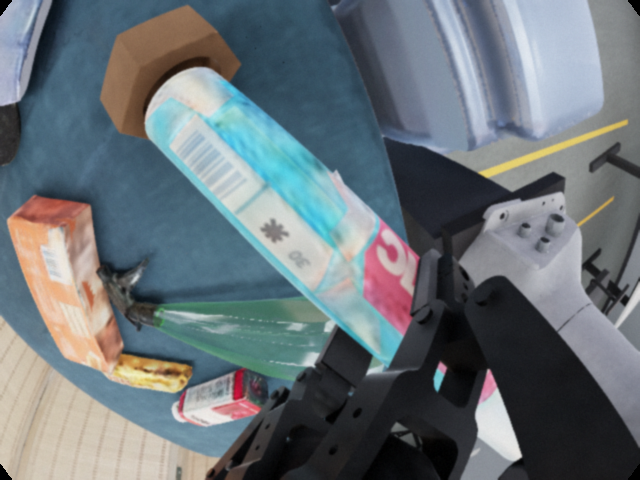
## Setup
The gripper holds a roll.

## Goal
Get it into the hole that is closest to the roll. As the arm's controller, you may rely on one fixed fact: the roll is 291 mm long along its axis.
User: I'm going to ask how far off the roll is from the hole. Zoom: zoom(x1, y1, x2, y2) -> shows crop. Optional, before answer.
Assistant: zoom(10, 0, 400, 390)
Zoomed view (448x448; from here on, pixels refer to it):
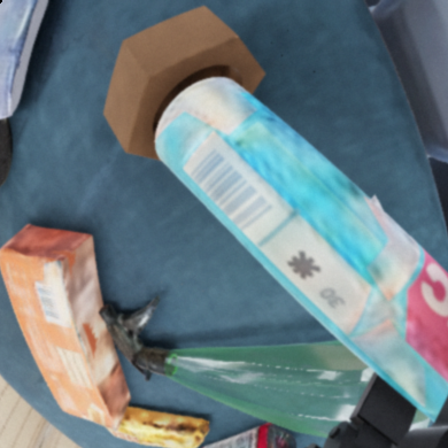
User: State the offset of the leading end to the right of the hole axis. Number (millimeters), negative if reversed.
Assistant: -4.3
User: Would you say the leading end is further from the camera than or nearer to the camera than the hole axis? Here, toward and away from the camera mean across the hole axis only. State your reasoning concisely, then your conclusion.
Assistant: Leading end at (197, 120), hole at (198, 107)
Gap along the axis ≈ 10.6 mm
Pushed straight in, it lands at (186, 106)
Its miss has a component of 8.7 px nearer to the camera
Scale that way ≈ 1.19 px/mm
Offset = 8.7 / 1.19 = 7.3 mm
So: nearer
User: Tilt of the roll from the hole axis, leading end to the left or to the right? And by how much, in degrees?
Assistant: 6 degrees left
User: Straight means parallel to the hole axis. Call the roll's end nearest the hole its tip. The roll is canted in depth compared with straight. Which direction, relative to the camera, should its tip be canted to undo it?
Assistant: Toward the camera
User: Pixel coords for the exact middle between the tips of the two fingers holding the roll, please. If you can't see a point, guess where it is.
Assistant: (444, 349)
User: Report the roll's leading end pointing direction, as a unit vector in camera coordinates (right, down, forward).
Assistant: [-0.72, -0.69, 0.00]
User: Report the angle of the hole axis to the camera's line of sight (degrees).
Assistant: 54
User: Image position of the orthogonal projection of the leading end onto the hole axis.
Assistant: (209, 120)
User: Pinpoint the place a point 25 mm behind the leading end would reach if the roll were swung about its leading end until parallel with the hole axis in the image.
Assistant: (226, 157)
